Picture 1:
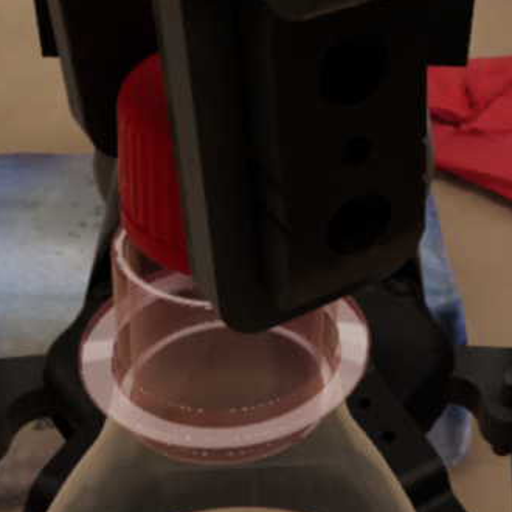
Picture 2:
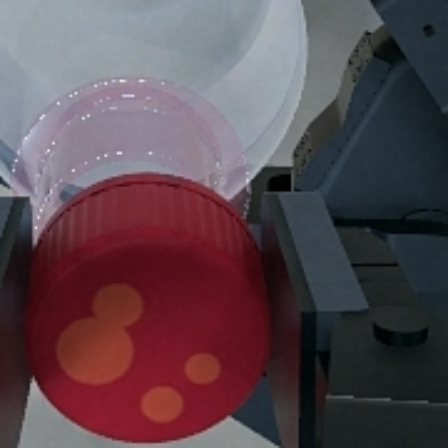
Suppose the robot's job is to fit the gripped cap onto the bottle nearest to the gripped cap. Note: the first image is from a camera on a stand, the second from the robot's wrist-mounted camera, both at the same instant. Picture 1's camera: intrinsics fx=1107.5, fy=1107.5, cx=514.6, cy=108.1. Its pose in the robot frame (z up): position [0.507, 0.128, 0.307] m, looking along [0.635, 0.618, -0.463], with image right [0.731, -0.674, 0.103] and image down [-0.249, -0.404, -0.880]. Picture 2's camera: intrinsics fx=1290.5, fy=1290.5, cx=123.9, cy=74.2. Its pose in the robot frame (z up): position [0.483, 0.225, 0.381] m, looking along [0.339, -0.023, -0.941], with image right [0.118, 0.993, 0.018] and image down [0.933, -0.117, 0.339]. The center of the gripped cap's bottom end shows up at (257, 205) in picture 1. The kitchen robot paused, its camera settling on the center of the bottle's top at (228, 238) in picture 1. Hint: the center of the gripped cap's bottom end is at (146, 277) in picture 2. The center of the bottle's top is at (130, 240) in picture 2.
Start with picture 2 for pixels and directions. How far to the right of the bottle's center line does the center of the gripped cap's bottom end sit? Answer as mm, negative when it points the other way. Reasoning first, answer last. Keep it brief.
Leading end at (146, 277), bottle at (130, 240)
Gap along the axis ≈ 1.9 mm
Pushed straight on, it lands at (145, 270)
Its miss has a component of 13.2 px to the right
Scale that way ≈ 7.87 px/mm
Offset = 13.2 / 7.87 = 1.7 mm
=> +1.7

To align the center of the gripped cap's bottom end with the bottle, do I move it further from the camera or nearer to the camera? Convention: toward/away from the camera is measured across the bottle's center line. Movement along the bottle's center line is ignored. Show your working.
Picture 2: leading end at (146, 277), bottle at (130, 240)
Picture 1: leading end at (257, 205), bottle at (228, 238)
Let g be the gap along the axis, d the offset away from picture 2's camera, and s the offset to the right in picture 2
s ≈ 1.7 mm
In picture 2 it looks 4.7 mm out along the axis: 0.46 g + 0.89 d - 0.01 s = 4.7
In picture 1 it looks 3.5 mm out along the axis: 0.82 g + 0.25 d + 0.51 s = 3.5
Solving: g = 1.9 mm, d = 4.3 mm
=> nearer

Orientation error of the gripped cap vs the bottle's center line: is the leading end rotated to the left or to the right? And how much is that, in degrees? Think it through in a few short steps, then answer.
Leading end at (146, 277)
10 mm back along its center line: (147, 318)
If it were straight, that would be at (149, 318)
The difference has a component of 1.4 px to the left
At about 8.41 px/mm, that's 1.4 / 8.41 = 0.2 mm
Its rear end leans asin(0.2 / 10) = 1° that way, so its leading end points to the right
=> right, 1°
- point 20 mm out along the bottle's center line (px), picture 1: (225, 77)
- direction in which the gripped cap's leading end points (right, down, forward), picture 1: [-0.12, 0.87, 0.47]
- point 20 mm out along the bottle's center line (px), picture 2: (134, 322)
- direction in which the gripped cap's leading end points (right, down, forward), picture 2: [0.00, -0.34, 0.94]
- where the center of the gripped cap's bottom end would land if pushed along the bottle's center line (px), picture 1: (257, 219)
